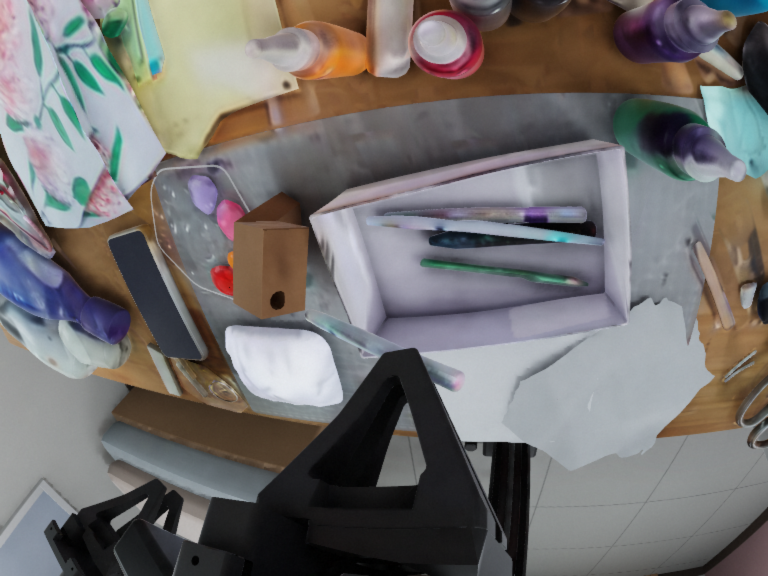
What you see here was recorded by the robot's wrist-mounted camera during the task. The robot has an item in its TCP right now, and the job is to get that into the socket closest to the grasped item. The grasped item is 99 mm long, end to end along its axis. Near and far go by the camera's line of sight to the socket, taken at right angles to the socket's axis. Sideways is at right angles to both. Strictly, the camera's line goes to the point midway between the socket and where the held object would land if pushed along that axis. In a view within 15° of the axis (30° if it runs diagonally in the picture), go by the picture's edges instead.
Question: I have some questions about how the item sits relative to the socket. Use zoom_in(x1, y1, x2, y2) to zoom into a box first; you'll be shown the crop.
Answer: zoom_in(250, 230, 370, 350)
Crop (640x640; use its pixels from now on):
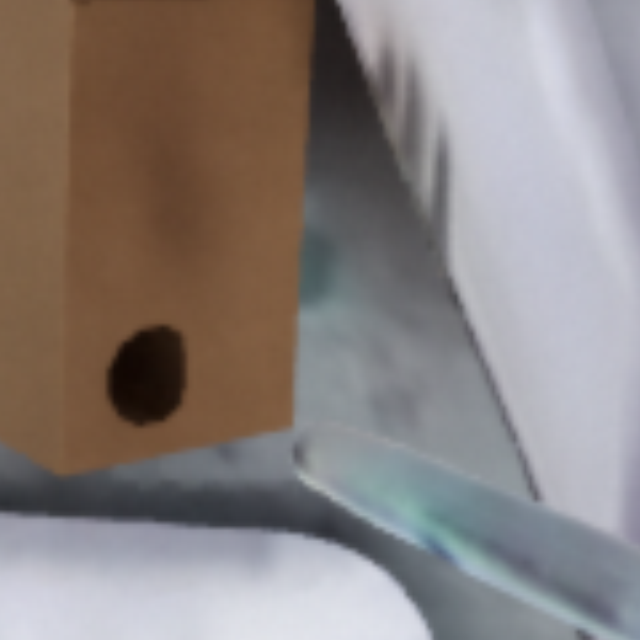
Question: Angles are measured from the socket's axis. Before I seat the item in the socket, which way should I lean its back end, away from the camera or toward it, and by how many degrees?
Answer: Away from the camera, by 6 degrees.
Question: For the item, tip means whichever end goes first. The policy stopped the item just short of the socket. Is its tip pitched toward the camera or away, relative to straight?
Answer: Its tip is pitched away from the camera.
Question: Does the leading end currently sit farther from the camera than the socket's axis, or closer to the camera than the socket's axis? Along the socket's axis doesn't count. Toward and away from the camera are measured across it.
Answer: Farther
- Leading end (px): [310, 447]
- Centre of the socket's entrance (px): [151, 376]
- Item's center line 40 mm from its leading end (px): [565, 568]
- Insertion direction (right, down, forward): [-0.75, -0.24, 0.62]
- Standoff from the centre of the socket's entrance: 24.7 mm
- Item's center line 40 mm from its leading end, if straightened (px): [594, 577]
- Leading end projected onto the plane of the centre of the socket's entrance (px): [173, 382]
